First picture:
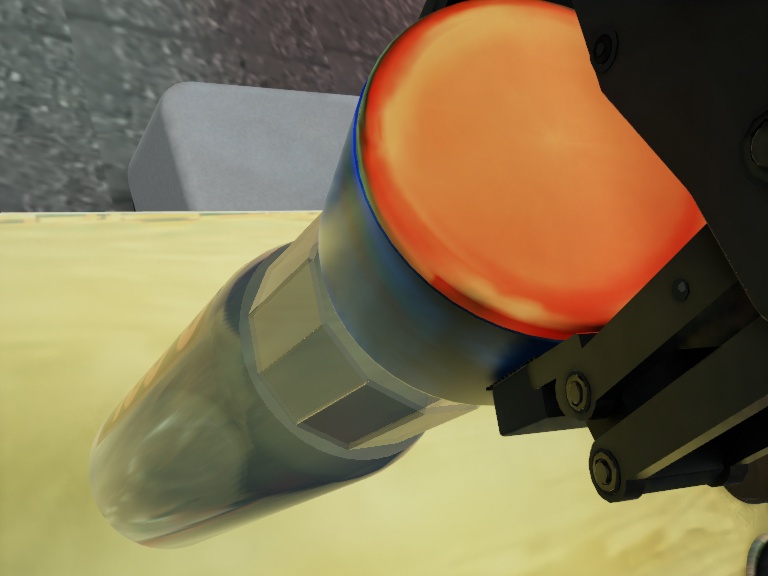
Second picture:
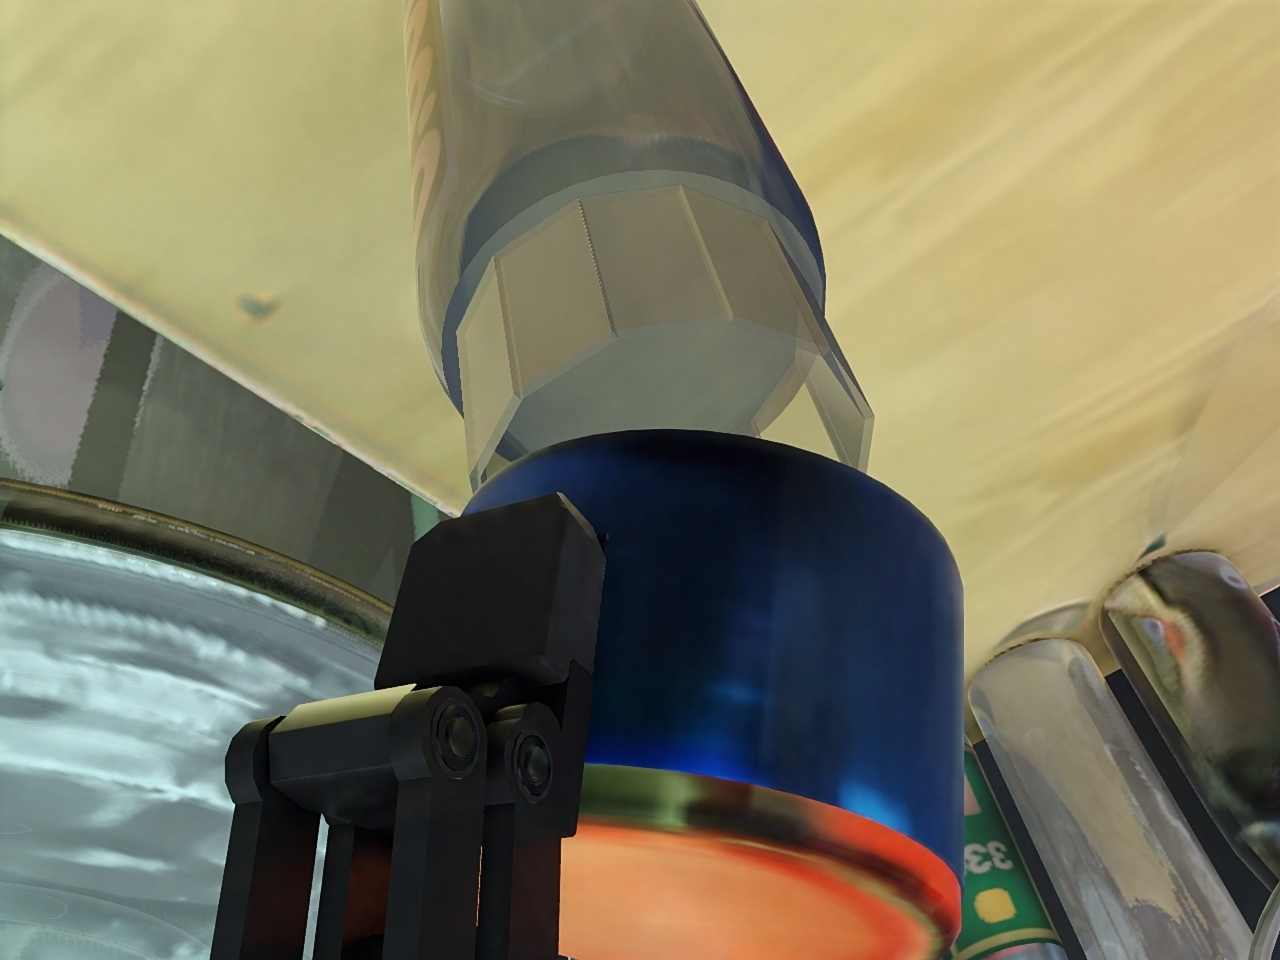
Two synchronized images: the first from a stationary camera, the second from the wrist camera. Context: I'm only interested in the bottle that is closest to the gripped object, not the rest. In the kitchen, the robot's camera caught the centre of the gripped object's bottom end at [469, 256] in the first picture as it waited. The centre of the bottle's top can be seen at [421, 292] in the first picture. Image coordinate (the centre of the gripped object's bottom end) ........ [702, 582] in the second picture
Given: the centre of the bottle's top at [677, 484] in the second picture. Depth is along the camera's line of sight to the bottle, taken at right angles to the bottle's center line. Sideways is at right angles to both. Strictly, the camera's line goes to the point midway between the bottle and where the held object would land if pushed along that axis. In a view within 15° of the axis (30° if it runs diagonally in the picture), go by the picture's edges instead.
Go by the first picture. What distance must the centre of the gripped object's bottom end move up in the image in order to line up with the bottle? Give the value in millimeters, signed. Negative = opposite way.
-0.3
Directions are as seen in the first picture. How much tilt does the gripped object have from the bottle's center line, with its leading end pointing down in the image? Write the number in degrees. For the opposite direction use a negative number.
10
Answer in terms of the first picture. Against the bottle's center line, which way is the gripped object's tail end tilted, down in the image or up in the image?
up
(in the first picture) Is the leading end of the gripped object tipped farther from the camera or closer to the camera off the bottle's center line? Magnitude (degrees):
farther, 18°
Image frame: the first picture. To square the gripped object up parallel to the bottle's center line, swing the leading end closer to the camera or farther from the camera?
closer
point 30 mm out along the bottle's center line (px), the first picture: [510, 230]
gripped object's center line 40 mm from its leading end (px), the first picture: [553, 145]
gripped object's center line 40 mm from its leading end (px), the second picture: [663, 910]
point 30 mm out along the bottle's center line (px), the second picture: [726, 659]
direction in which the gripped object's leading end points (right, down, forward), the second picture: [0.14, -0.81, 0.57]
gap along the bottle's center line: 17.9 mm
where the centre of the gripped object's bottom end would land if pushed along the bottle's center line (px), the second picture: [674, 484]
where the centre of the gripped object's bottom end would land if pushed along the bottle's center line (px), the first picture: [420, 291]
